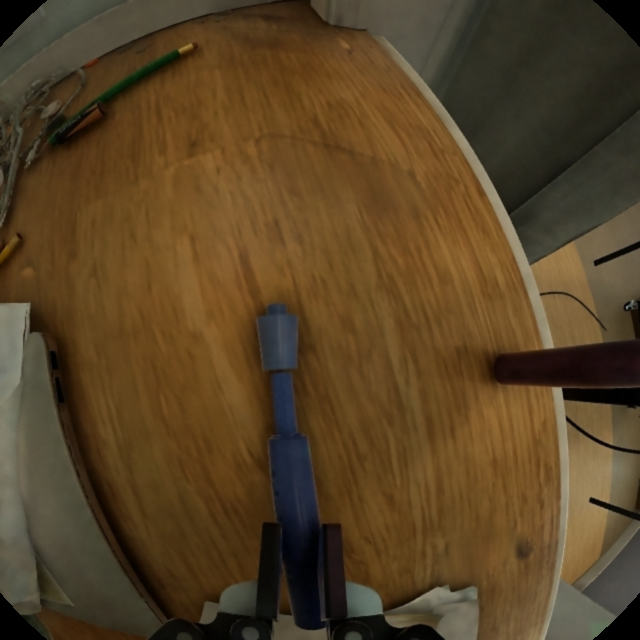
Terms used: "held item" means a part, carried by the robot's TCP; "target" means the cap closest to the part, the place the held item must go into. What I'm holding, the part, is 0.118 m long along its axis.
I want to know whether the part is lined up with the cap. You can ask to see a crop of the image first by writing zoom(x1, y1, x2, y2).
zoom(230, 360, 330, 460)
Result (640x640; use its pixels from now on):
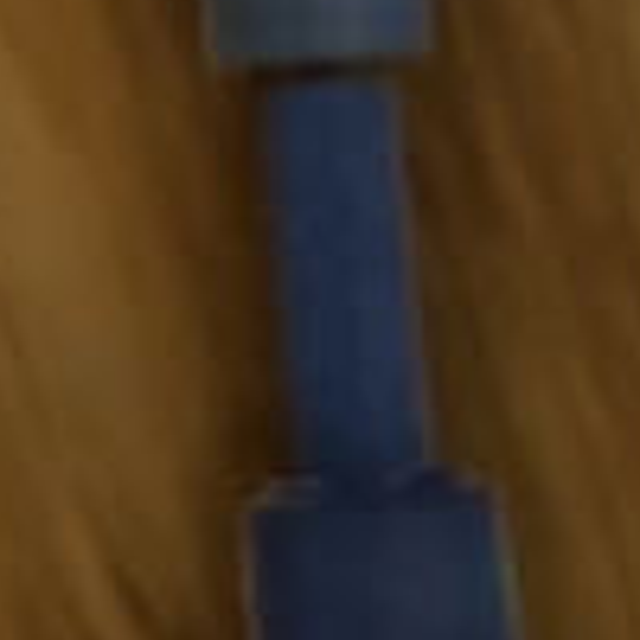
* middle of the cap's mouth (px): (320, 59)
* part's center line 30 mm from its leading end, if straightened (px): (365, 533)
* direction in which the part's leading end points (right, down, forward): [-0.11, -0.94, 0.34]
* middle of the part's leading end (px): (329, 92)
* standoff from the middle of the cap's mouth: 0.21 cm
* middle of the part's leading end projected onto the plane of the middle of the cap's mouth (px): (327, 59)
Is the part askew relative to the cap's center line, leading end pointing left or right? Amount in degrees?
left, 1°
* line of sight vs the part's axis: 80°
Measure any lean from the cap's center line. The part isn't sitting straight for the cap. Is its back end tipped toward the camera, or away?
Toward
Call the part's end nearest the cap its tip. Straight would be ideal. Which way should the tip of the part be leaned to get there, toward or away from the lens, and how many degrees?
Toward the lens, 12°
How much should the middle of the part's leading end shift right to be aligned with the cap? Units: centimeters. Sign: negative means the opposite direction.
-0.04
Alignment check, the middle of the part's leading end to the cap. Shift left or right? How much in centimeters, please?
left, 0.04 cm
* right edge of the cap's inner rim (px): (419, 52)
